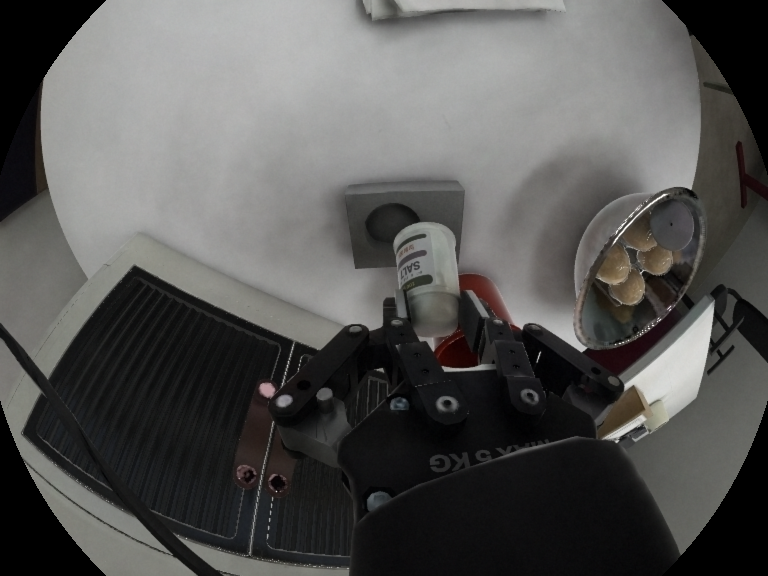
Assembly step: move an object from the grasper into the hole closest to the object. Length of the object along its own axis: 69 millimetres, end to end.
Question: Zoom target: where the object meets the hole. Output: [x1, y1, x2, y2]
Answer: [320, 180, 520, 380]
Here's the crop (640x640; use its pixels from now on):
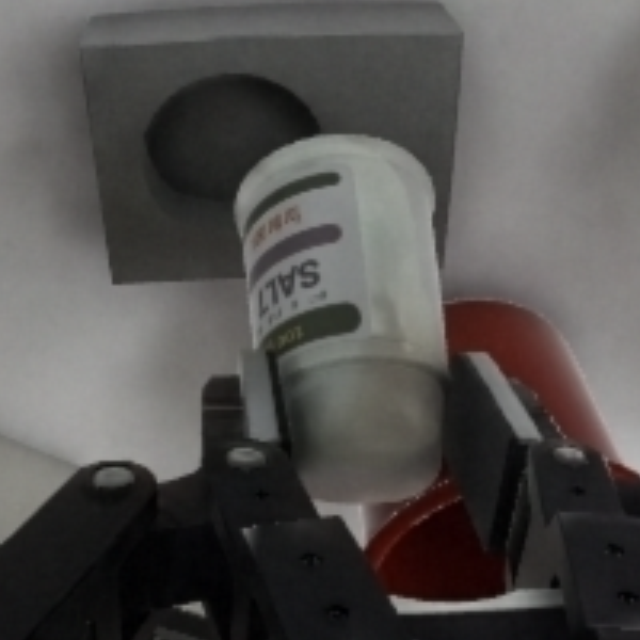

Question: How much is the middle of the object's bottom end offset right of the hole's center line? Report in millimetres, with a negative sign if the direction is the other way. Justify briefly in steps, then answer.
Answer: Leading end at (333, 201), hole at (233, 159)
Gap along the axis ≈ 22.6 mm
Pushed straight in, it lands at (322, 157)
Its miss has a component of 88.7 px right
Scale that way ≈ 4.07 px/mm
Offset = 88.7 / 4.07 = 21.8 mm
Answer: 21.8

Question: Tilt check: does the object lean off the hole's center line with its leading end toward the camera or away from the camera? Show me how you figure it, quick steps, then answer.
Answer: If it were straight, the object would be seen about 30° from end-on
It's seen about 50° from end-on
Its rear end leans 50 - 30 = 20° away from the camera, so its leading end points toward the camera
Answer: toward
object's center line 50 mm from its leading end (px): (359, 400)
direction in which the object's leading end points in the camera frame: [-0.02, -0.86, 0.52]
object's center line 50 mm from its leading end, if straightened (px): (366, 339)
